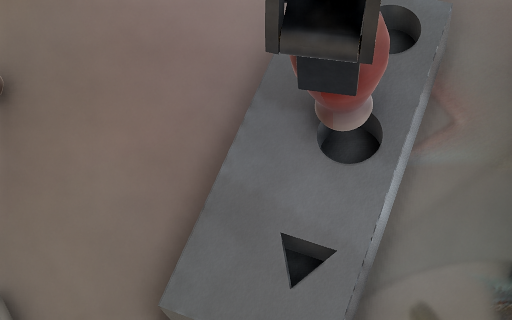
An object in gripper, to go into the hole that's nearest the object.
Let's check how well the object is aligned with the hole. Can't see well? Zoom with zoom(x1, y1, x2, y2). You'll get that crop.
zoom(270, 40, 410, 180)
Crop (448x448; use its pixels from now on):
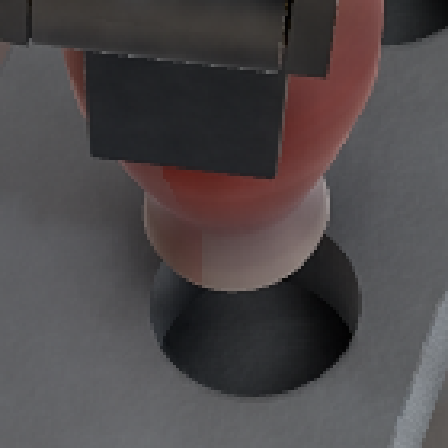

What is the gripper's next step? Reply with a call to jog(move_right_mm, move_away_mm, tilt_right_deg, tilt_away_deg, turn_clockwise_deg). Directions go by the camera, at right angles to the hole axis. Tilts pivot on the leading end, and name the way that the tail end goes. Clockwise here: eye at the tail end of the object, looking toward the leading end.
jog(2.0, -8.9, 1, -1, 0)
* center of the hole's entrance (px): [254, 302]
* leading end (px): [236, 217]
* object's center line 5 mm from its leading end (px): [235, 199]
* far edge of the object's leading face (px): [232, 143]
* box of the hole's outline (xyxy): [149, 211, 360, 396]
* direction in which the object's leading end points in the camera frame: [0.15, 0.47, 0.87]
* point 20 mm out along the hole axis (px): [251, 233]
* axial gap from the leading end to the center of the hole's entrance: 10.5 mm
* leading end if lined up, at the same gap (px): [252, 267]
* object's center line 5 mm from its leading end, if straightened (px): [235, 200]
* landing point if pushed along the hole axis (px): [238, 253]
